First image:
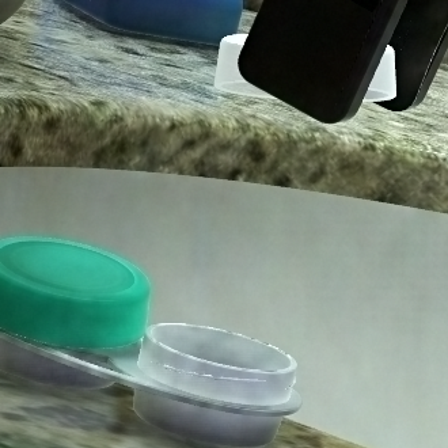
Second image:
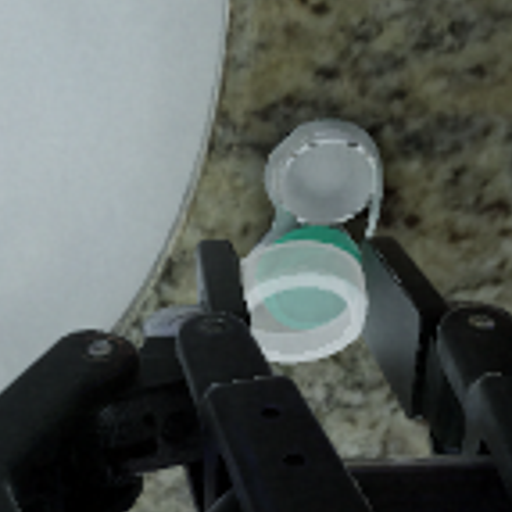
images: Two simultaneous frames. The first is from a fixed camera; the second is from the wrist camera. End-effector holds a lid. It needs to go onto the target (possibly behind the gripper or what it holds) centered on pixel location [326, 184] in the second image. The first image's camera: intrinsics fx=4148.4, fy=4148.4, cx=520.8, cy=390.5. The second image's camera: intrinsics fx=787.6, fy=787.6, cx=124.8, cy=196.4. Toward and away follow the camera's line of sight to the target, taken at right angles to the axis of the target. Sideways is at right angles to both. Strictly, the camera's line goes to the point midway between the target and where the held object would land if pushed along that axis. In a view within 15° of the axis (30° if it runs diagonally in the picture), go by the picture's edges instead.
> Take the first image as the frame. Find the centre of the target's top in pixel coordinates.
(221, 347)

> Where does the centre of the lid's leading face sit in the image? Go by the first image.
(305, 92)

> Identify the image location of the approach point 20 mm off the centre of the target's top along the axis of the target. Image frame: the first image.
(247, 236)

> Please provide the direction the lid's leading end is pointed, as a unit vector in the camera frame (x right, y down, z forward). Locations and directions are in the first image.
[-0.06, 0.98, 0.17]

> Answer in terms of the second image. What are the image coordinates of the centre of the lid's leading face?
(292, 290)

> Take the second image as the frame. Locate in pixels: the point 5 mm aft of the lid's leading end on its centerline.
(295, 308)

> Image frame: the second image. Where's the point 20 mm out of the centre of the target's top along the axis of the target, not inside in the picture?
(344, 224)

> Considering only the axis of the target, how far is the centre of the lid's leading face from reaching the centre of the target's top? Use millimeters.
44 mm

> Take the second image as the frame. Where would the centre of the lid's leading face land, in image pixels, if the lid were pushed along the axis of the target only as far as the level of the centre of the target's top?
(263, 191)

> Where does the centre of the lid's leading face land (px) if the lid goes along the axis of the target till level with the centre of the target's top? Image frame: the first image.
(248, 331)

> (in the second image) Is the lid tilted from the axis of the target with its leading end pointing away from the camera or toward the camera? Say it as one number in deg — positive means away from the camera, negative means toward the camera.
-10

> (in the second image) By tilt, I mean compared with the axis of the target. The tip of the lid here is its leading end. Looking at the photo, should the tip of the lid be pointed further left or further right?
It should be pointed further left.

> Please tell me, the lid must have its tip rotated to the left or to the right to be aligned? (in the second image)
To the left.

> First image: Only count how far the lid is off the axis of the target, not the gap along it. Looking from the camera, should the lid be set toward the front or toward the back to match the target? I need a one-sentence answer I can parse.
It should be set toward the front.
